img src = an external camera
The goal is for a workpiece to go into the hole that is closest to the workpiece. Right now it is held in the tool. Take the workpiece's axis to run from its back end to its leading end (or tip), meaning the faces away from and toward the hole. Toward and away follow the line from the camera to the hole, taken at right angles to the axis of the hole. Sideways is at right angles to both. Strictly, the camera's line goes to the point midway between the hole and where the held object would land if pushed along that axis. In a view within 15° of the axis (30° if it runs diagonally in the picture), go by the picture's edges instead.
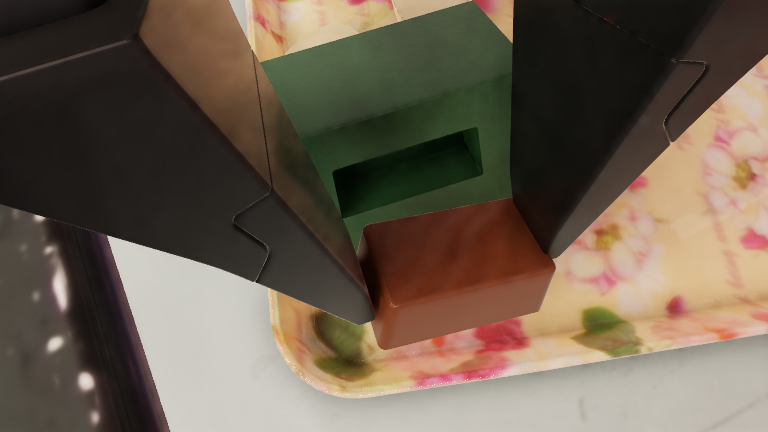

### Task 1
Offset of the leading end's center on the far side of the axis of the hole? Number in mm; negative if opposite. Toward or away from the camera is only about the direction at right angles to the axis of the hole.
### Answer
-0.3

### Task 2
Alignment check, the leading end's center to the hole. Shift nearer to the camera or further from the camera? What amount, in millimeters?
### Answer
further, 0.3 mm

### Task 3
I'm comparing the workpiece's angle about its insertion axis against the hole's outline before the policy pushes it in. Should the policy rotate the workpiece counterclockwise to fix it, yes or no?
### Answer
Yes.

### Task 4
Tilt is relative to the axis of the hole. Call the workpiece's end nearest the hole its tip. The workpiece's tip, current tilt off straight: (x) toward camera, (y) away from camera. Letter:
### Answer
x

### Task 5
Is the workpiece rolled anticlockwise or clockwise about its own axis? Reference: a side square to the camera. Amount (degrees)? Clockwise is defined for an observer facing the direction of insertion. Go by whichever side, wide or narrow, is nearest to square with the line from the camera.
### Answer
clockwise, 23°

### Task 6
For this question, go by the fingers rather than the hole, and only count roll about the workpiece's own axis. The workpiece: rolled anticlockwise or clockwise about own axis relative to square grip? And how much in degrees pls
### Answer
clockwise, 13°
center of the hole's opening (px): [409, 173]
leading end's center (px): [433, 226]
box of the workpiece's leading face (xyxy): [352, 193, 508, 260]
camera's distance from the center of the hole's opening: 11.8 cm
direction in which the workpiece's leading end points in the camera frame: [-0.28, -0.76, 0.59]
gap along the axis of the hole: 17.6 mm
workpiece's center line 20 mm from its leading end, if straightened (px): [468, 303]
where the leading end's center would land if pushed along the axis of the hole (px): [409, 172]
